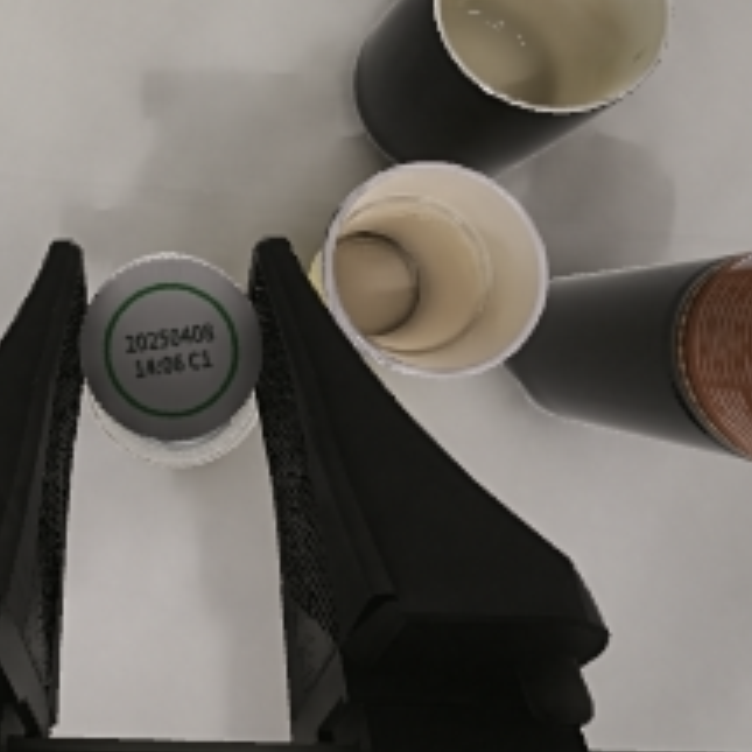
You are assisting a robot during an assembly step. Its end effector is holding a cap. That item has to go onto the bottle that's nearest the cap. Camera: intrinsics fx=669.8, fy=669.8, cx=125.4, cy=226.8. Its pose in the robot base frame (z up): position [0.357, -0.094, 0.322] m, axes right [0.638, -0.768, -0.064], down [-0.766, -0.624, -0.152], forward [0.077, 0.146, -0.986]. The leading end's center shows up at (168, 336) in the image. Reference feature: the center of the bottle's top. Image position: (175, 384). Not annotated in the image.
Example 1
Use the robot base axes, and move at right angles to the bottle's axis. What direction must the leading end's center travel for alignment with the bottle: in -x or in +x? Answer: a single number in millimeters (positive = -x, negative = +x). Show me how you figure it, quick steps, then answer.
Move right ≈ 1.4 mm, along [0.64, -0.77, 0.00]
Move down in the image ≈ 10.1 mm, along [-0.77, -0.64, 0.00]
x: 1.4 × 0.64 + 10.1 × -0.77 = -6.9 mm
So: 6.9
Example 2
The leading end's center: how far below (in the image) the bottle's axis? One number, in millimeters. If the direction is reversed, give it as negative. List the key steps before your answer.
Leading end at (168, 336), bottle at (175, 384)
Gap along the axis ≈ 19.4 mm
Pushed straight on, it lands at (168, 335)
Its miss has a component of 48.3 px up in the image
Scale that way ≈ 4.78 px/mm
Offset = 48.3 / 4.78 = 10.1 mm
So: -10.1
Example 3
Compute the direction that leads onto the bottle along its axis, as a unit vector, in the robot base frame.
[0.00, 0.00, -1.00]
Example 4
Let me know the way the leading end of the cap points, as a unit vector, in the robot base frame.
[0.10, 0.12, -0.99]
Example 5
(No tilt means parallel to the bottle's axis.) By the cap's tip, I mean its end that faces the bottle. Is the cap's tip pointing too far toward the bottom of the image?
No
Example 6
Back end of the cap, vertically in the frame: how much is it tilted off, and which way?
9°, down
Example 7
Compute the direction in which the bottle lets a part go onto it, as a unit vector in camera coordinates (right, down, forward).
[0.06, 0.15, 0.99]
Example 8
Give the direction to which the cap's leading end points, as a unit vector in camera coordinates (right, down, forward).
[0.03, 0.00, 1.00]
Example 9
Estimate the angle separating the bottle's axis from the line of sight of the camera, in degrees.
4 deg
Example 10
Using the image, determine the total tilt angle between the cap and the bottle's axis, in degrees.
9 deg
